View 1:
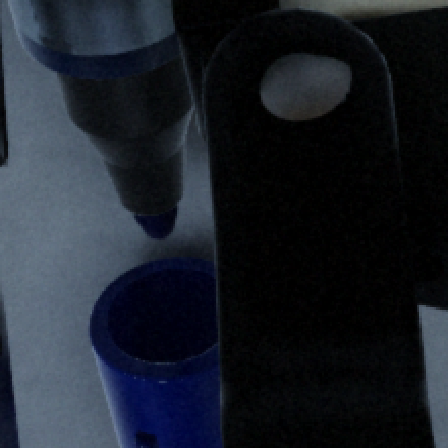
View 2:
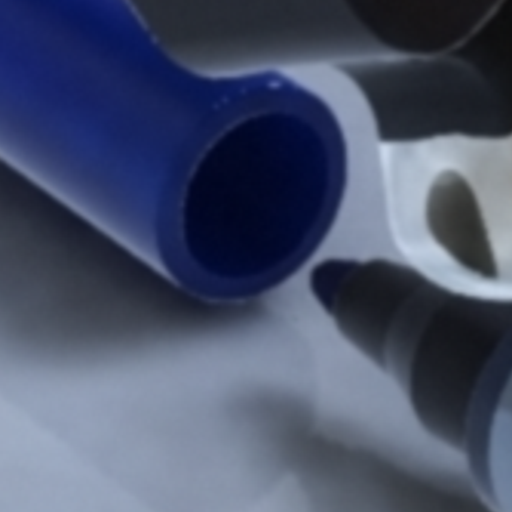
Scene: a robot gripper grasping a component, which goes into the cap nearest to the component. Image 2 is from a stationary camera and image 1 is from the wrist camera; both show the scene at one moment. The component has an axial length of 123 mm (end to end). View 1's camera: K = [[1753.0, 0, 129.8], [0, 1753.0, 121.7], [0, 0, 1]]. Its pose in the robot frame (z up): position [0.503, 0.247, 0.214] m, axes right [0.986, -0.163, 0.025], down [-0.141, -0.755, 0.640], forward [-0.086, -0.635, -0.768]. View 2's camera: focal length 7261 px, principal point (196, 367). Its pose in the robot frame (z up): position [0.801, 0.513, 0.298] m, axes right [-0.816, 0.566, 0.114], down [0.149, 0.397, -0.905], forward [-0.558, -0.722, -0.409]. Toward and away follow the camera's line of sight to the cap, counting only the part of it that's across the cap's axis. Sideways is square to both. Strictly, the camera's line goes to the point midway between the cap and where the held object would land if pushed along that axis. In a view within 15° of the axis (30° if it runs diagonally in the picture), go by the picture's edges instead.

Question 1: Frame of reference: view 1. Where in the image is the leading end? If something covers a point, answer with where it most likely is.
(160, 236)
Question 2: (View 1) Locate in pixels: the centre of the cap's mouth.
(170, 314)
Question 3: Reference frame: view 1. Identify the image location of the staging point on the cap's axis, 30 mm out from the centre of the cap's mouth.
(123, 97)
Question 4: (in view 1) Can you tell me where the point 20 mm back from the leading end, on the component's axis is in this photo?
(132, 98)
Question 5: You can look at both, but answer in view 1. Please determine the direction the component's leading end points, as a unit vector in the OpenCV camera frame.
[0.15, 0.70, 0.70]
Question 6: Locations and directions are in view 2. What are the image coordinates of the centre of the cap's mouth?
(255, 195)
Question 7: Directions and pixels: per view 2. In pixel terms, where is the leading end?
(316, 272)
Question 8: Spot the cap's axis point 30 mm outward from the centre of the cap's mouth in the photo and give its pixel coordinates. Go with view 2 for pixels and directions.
(491, 353)
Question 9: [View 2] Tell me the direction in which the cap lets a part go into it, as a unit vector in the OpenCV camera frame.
[-0.57, -0.40, 0.72]
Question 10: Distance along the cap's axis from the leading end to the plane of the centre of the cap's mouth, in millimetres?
9 mm
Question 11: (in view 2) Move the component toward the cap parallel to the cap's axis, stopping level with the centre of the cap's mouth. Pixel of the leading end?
(246, 225)
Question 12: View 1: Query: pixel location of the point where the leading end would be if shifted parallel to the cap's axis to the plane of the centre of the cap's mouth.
(174, 297)
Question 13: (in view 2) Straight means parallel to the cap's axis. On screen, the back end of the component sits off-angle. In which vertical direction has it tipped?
Up
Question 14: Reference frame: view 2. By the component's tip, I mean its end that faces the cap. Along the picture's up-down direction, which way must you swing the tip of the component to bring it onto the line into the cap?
Upward
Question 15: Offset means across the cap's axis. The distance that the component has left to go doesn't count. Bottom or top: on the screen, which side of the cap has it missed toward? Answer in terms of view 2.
bottom
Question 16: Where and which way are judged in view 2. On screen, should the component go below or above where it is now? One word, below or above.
above
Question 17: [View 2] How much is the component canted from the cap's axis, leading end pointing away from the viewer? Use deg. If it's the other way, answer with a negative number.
3
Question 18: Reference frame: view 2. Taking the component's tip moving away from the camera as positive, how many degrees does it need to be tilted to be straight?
-3°
